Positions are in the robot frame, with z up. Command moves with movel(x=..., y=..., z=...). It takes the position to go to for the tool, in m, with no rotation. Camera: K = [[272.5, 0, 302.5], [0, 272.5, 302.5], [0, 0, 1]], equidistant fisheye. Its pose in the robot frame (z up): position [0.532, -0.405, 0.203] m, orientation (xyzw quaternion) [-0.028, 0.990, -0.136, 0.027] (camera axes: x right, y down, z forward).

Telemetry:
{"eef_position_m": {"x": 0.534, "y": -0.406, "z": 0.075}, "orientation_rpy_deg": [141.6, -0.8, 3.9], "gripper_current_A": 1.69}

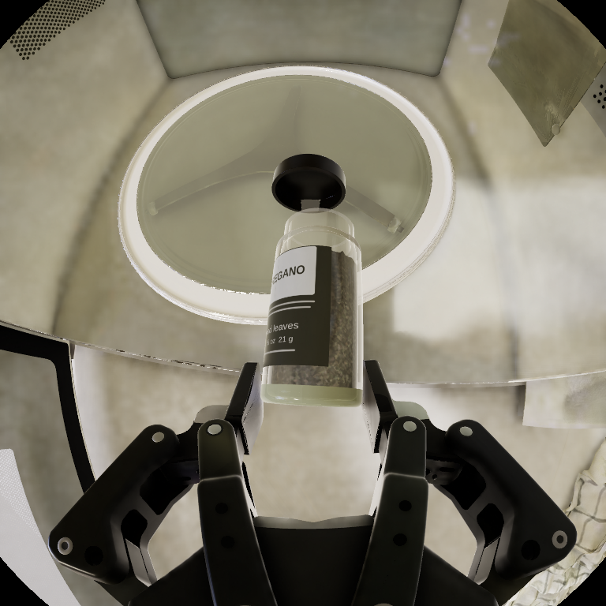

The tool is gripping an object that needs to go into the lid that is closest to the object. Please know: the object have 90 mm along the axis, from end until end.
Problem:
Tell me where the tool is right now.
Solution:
{"x": 0.534, "y": -0.406, "z": 0.075}

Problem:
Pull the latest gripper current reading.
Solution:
1.69 A

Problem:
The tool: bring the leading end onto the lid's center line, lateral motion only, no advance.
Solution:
movel(x=0.542, y=-0.406, z=0.073)
